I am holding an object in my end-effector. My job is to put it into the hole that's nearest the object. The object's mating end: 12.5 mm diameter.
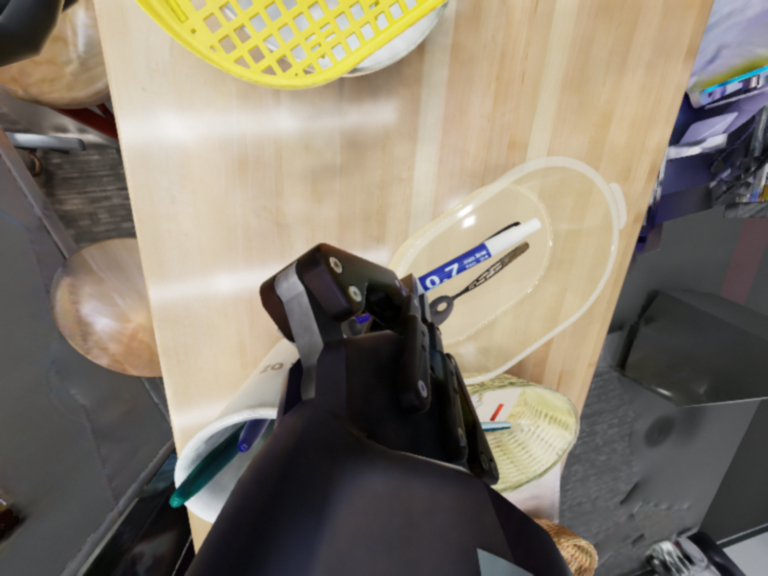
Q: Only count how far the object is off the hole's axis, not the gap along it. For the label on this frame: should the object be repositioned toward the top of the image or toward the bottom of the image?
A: Bottom
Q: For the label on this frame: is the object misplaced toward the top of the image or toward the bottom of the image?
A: Top
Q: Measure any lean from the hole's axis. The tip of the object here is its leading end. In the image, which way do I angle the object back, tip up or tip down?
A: Tip up
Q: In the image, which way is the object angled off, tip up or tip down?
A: Tip down
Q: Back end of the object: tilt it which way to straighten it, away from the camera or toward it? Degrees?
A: Toward the camera, 4°
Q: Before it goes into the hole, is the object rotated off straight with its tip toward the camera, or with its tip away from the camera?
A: It's rotated with its tip toward the camera.
